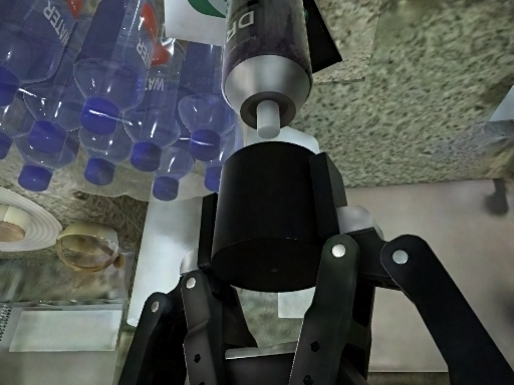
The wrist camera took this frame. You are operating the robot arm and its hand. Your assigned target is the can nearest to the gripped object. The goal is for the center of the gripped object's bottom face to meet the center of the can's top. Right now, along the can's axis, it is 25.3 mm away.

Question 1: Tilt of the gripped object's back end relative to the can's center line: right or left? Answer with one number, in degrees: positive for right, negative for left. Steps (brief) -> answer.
Leading end at (273, 179)
30 mm back along its center line: (273, 232)
If it were straight, that would be at (275, 236)
The difference has a component of 1.7 px left
At about 2.28 px/mm, that's 1.7 / 2.28 = 0.7 mm
Its back end leans asin(0.7 / 30) = 1° that way, so its leading end points right
Final answer: -1

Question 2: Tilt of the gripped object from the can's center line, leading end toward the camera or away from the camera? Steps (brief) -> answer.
If it were straight, the gripped object would be seen about 58° from end-on
It's seen about 50° from end-on
Its back end leans 58 - 50 = 8° toward the camera, so its leading end points away from the camera
Final answer: Away

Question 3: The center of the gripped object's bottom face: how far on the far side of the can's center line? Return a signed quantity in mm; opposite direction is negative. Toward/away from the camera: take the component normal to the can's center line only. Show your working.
Leading end at (273, 179), can at (268, 132)
Gap along the axis ≈ 25.3 mm
Pushed straight on, it lands at (272, 138)
Its miss has a component of 5.8 px away from the camera
Scale that way ≈ 1.24 px/mm
Offset = 5.8 / 1.24 = 4.7 mm
Final answer: 4.7

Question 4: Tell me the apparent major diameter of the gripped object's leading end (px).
106

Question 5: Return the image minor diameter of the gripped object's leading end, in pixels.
68

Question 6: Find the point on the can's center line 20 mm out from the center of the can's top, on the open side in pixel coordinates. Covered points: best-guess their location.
(269, 165)

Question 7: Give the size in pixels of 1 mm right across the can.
1.9

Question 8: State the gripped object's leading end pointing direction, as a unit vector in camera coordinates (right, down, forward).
[0.02, -0.80, 0.60]
